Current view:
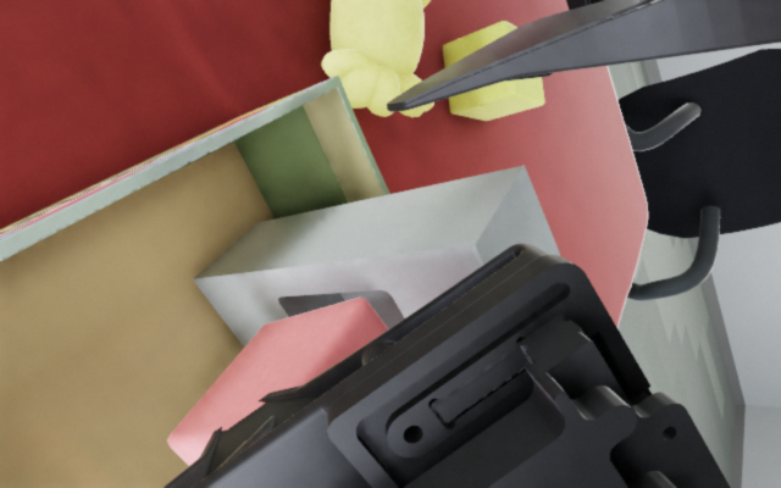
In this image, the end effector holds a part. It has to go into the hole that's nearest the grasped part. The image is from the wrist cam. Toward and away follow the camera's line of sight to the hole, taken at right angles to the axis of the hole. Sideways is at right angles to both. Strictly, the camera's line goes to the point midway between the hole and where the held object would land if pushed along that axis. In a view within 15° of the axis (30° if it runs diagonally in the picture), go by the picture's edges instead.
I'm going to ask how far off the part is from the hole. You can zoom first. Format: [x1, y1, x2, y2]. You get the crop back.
[200, 170, 500, 470]
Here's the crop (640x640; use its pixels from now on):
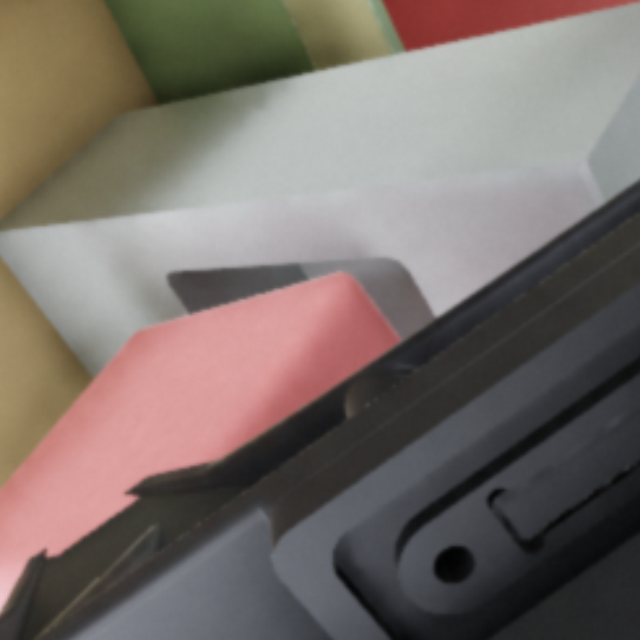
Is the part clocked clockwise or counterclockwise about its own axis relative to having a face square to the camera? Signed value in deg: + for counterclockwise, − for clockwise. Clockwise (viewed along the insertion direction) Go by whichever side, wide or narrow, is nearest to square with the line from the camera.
-31
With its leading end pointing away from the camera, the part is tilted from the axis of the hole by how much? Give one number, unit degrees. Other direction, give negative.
3
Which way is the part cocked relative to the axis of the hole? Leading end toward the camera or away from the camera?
away
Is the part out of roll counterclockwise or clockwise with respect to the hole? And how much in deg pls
counterclockwise, 8 degrees
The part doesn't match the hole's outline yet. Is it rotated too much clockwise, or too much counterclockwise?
It's rotated too much counterclockwise.
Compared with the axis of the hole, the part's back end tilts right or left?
right
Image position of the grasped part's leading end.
x=332, y=418
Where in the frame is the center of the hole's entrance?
x=350, y=391
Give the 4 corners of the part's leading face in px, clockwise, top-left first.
x=139, y=325, x=351, y=264, x=544, y=519, x=318, y=536
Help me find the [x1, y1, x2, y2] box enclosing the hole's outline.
[160, 256, 553, 519]
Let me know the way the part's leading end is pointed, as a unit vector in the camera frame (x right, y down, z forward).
[0.42, -0.57, 0.70]
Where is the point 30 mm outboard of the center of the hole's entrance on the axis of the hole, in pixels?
x=264, y=516
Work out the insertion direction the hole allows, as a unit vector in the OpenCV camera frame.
[0.47, -0.59, 0.66]
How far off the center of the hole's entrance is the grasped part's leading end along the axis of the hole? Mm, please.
7 mm
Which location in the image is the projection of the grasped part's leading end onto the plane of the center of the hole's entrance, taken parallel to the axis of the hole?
x=352, y=389
